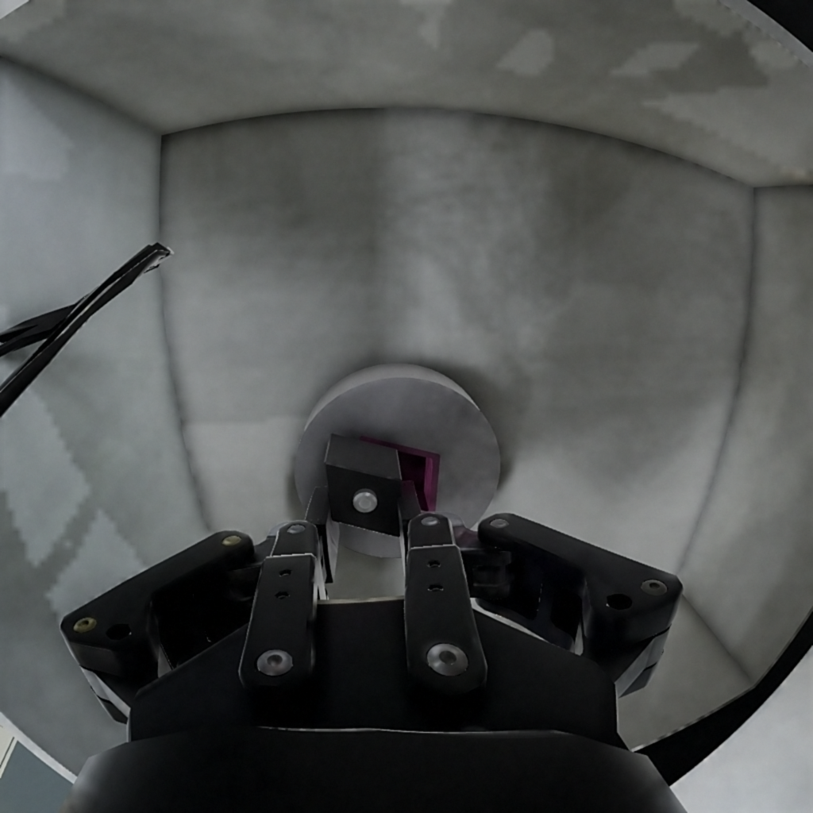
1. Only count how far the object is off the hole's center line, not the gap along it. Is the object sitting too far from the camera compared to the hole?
No
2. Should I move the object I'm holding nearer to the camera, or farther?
I should move it farther.
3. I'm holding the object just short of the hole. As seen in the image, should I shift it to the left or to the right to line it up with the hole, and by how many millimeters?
To the right, 13.8 mm
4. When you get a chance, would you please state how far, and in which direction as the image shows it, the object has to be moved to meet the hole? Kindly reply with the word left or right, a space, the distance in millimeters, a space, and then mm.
right 13.8 mm
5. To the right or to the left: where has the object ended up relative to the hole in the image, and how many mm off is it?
To the left, 13.8 mm
